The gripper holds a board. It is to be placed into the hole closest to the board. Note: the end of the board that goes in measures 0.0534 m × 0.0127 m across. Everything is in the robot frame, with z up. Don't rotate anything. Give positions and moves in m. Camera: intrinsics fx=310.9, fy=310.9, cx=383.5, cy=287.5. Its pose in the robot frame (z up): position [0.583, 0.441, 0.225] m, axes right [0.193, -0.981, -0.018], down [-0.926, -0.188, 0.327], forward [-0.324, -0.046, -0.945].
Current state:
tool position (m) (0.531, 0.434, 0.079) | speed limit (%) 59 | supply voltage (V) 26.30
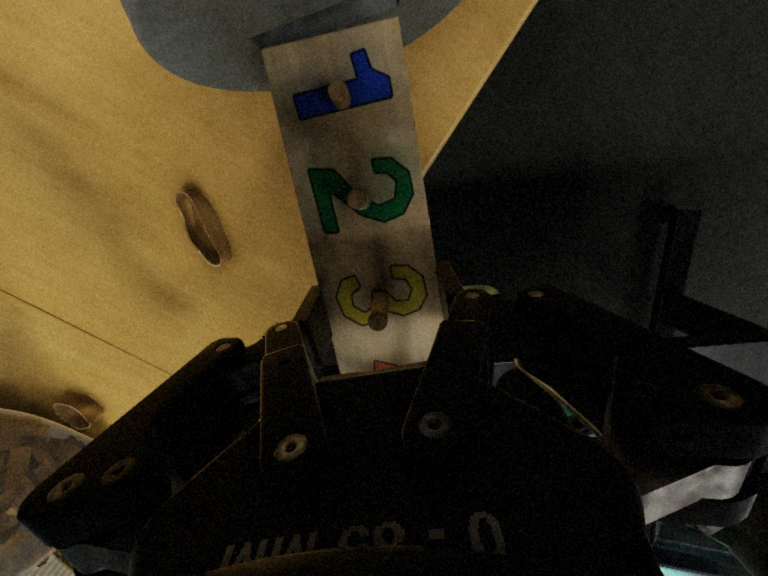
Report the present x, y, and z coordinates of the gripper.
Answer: (0.531, 0.434, 0.079)
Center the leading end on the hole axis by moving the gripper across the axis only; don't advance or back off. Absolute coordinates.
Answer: (0.531, 0.433, 0.081)
